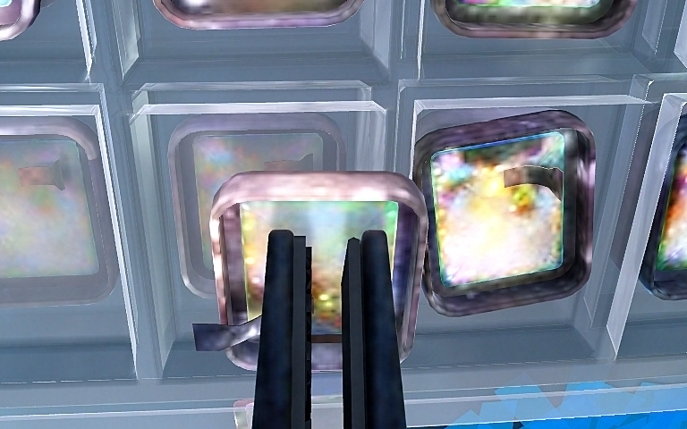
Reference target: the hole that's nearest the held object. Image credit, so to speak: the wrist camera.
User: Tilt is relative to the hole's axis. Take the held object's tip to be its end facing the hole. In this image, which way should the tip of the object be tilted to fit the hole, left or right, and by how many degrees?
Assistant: Left, 3 degrees

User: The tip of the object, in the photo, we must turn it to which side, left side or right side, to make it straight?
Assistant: left

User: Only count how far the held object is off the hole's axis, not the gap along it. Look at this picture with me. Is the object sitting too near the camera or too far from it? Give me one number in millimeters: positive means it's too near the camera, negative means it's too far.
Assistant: +2.5 mm

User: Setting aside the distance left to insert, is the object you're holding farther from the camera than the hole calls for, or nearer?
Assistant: Nearer

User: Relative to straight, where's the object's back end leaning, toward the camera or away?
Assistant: It's leaning away from the camera.

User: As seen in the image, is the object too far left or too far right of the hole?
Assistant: Too far right

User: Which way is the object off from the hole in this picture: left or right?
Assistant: right
